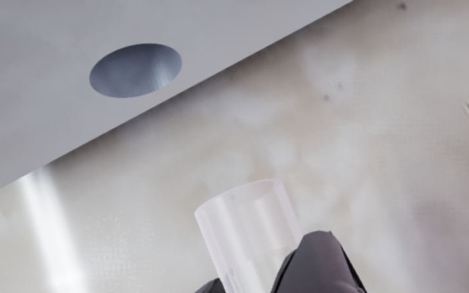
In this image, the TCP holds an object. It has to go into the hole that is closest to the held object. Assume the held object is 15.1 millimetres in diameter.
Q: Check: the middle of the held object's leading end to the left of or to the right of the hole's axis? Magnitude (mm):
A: Right, 9.2 mm
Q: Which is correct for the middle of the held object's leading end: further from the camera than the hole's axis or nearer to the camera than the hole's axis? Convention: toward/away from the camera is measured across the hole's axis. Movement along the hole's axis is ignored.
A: Nearer
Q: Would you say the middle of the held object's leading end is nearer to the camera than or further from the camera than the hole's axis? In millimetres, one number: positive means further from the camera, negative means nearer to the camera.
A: -4.2
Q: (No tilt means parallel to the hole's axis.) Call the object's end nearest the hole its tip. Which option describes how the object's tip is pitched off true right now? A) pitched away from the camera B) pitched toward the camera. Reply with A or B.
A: B
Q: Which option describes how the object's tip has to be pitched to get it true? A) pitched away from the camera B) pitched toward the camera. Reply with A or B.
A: A
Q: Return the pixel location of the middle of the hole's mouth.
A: [137, 72]
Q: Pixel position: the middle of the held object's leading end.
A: [238, 197]
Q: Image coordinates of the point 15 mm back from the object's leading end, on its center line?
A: [272, 283]
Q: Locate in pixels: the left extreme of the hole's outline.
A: [91, 86]
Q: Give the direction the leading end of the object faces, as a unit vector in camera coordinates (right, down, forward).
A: [-0.37, -0.91, 0.16]
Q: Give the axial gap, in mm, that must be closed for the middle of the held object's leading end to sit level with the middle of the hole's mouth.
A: 29.8 mm
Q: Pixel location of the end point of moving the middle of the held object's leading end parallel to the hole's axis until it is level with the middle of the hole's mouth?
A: [182, 44]
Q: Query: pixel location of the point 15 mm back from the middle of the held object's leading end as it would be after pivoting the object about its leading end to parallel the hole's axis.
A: [269, 283]
